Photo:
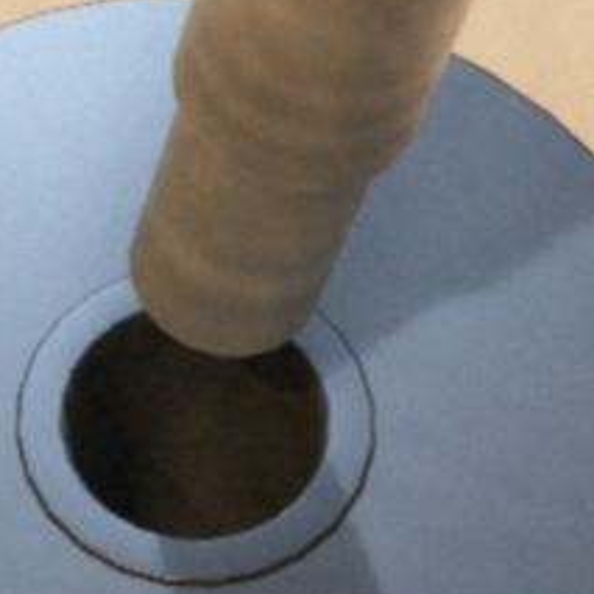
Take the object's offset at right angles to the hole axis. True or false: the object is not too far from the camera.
False
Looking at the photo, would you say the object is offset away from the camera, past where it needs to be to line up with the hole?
Yes
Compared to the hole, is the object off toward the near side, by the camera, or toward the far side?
Toward the far side, 3.4 mm.
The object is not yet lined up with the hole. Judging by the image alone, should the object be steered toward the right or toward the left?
Toward the left
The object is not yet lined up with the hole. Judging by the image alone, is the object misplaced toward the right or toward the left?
Toward the right
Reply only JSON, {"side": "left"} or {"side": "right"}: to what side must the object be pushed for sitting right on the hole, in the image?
{"side": "left"}
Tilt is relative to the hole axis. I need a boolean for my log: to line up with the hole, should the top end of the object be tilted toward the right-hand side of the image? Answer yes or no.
no
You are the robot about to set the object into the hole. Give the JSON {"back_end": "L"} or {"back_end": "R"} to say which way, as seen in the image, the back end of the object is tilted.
{"back_end": "R"}
